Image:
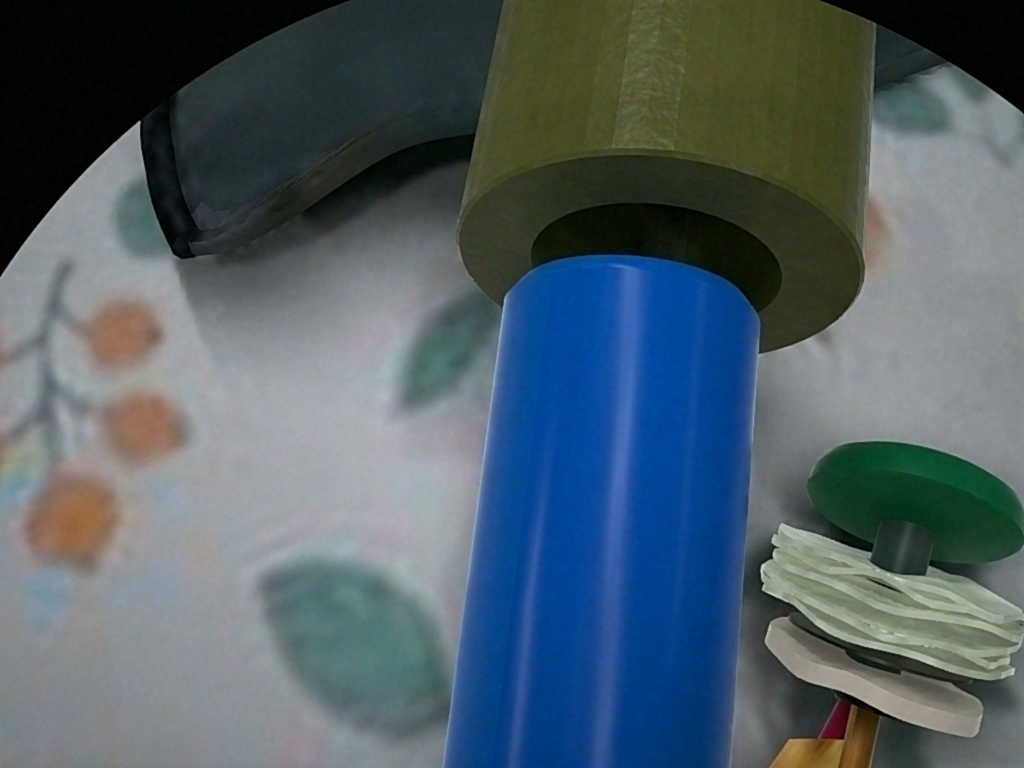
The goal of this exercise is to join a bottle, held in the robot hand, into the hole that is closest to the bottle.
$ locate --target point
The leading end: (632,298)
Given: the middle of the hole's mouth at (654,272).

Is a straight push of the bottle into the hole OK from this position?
No. Swing the bottle's back end 8° toward the viewer, pivoting on its leading end. Move the bottle 3 mm to the right and 4 mm away from the viewer. Then push it straight in.

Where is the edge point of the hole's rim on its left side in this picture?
(530,257)

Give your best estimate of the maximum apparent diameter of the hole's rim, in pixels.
252 px

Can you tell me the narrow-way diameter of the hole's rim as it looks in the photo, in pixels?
126 px

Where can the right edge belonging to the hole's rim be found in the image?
(781,287)

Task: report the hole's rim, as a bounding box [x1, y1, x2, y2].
[530, 202, 781, 330]

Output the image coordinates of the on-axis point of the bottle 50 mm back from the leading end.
(595,667)

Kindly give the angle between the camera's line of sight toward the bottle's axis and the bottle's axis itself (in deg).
70°

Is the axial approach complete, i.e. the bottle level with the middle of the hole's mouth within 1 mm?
no

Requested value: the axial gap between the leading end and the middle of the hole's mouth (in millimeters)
7 mm

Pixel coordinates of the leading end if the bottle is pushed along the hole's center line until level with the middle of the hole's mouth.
(638,255)

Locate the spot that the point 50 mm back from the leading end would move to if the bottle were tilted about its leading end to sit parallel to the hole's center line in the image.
(584,658)

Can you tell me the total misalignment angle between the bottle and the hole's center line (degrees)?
8°
